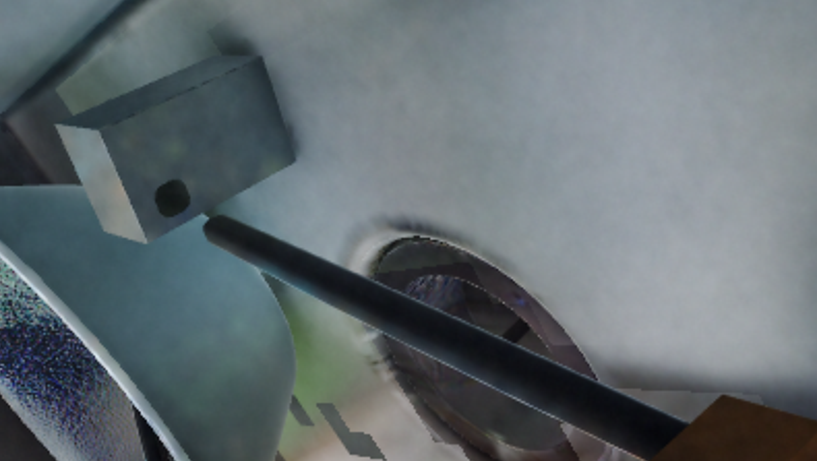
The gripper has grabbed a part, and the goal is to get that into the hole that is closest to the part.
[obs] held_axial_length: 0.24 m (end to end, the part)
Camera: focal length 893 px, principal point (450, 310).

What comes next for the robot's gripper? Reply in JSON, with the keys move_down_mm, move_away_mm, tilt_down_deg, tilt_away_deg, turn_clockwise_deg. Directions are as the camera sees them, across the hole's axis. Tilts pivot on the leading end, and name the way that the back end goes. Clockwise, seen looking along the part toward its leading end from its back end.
{"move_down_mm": -5.5, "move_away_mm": 1.4, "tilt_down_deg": -4, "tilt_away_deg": 12, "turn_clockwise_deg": 0}
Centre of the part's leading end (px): (216, 228)
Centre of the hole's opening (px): (172, 198)
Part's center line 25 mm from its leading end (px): (251, 244)
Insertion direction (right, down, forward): [-0.73, -0.20, 0.65]
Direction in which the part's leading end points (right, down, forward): [-0.56, -0.24, 0.79]
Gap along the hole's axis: 27.9 mm
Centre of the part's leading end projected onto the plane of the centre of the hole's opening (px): (164, 215)
